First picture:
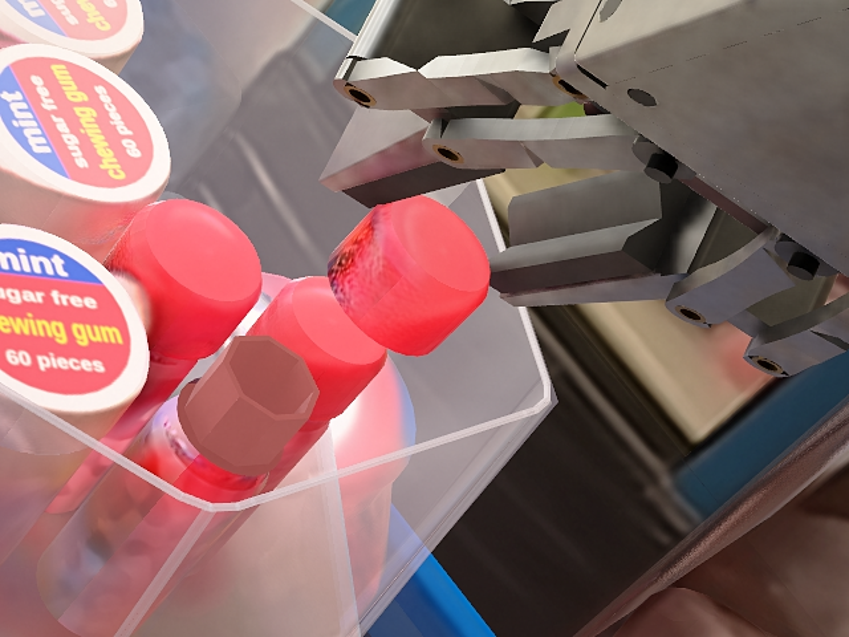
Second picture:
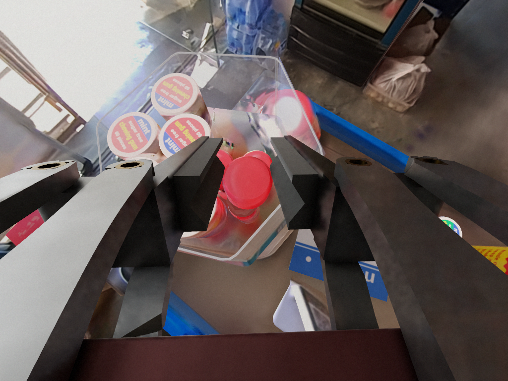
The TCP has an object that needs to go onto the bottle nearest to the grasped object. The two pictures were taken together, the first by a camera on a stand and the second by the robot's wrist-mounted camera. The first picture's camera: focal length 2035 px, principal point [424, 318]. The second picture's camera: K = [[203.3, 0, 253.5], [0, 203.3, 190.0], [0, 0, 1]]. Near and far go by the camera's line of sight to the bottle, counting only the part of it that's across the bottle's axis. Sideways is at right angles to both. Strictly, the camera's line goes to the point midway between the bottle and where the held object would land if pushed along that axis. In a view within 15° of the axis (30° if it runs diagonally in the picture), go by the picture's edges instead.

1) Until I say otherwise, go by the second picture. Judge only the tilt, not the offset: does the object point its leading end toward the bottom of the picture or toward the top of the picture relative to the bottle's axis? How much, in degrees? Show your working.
Leading end at [247, 187]
20 mm back along its center line: [247, 177]
If it were straight, that would be at [245, 178]
The difference has a component of 1.6 px toward the top of the picture
At about 1.74 px/mm, that's 1.6 / 1.74 = 0.9 mm
Its top leans asin(0.9 / 20) = 3° that way, so its leading end points toward the bottom of the picture
So: down, 3°
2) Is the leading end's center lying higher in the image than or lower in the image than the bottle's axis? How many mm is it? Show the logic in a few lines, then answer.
Leading end at [247, 187], bottle at [240, 198]
Gap along the axis ≈ 32.1 mm
Pushed straight on, it lands at [250, 197]
Its miss has a component of 0.9 px toward the top of the picture
Scale that way ≈ 1.23 px/mm
Offset = 0.9 / 1.23 = 0.7 mm
So: higher, 0.7 mm
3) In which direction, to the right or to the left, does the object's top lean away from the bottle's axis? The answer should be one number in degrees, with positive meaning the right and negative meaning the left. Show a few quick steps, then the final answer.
Leading end at [247, 187]
20 mm back along its center line: [247, 177]
If it were straight, that would be at [245, 178]
The difference has a component of 2.4 px to the right
At about 1.81 px/mm, that's 2.4 / 1.81 = 1.3 mm
Its top leans asin(1.3 / 20) = 4° that way, so its leading end points to the left
So: 4
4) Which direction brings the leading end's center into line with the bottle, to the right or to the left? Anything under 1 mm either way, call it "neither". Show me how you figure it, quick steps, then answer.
Leading end at [247, 187], bottle at [240, 198]
Gap along the axis ≈ 32.1 mm
Pushed straight on, it lands at [250, 197]
Its miss has a component of 9.9 px to the right
Scale that way ≈ 1.25 px/mm
Offset = 9.9 / 1.25 = 7.9 mm
So: left
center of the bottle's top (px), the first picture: [272, 377]
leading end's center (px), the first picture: [383, 300]
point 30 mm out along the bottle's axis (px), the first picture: [345, 290]
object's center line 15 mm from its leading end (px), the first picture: [427, 255]
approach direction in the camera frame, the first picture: [-0.54, 0.60, 0.58]
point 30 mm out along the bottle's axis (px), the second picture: [235, 189]
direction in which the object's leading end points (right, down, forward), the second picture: [-0.03, 0.27, 0.96]
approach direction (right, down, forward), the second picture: [0.04, 0.23, 0.97]
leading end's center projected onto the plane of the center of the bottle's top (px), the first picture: [304, 392]
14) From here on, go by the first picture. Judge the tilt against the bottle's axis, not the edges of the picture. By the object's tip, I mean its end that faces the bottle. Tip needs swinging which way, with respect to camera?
Away from the camera.
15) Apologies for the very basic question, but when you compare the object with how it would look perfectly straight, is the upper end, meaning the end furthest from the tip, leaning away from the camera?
Yes
